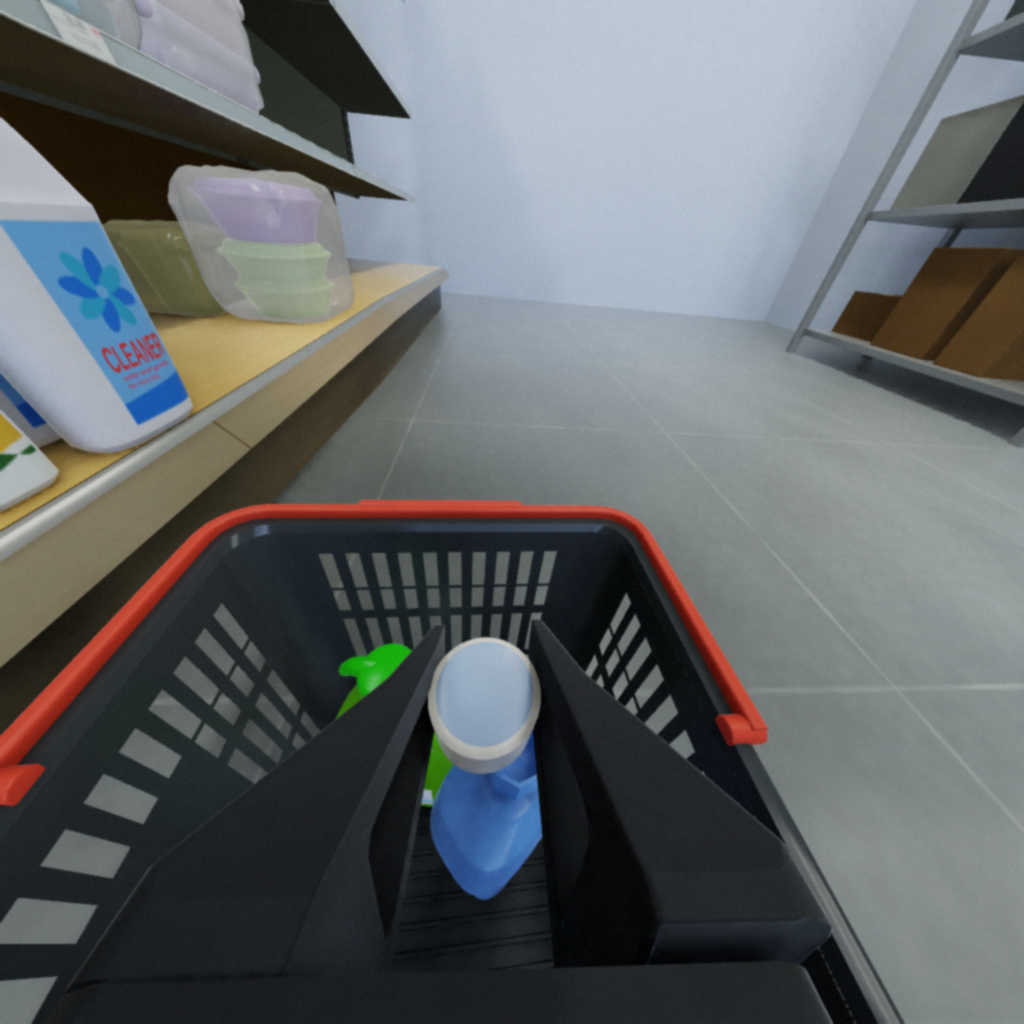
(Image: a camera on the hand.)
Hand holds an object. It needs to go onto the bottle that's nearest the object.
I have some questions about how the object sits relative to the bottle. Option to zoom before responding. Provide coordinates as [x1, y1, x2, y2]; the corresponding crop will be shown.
[340, 650, 600, 910]
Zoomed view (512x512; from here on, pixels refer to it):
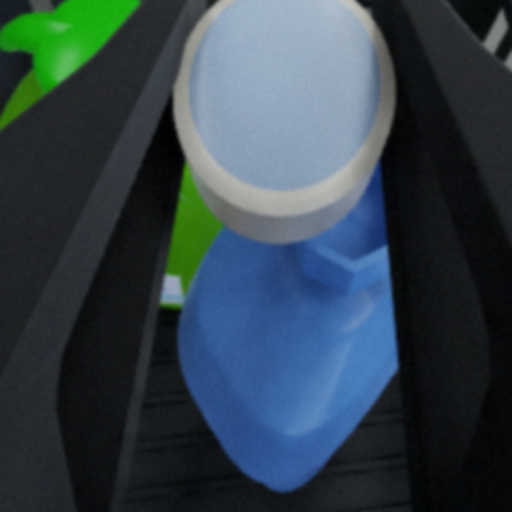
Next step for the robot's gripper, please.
Tilt the object's top 5° farther from the camera, pivoting on its leading end. Move the object 0.0133 m right and 0.0041 m farther from the camera. Then push it straight on.
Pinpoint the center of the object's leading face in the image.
[284, 126]
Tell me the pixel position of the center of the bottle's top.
[352, 191]
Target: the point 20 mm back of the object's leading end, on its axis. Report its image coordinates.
[285, 80]
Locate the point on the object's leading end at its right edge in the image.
[378, 145]
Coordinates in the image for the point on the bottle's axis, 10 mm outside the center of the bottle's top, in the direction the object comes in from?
[357, 172]
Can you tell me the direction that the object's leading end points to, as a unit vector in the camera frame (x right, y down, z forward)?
[-0.07, 0.72, 0.69]
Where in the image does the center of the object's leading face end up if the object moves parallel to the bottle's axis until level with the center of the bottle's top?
[280, 201]
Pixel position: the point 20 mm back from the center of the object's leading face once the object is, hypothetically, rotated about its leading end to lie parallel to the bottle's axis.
[287, 66]
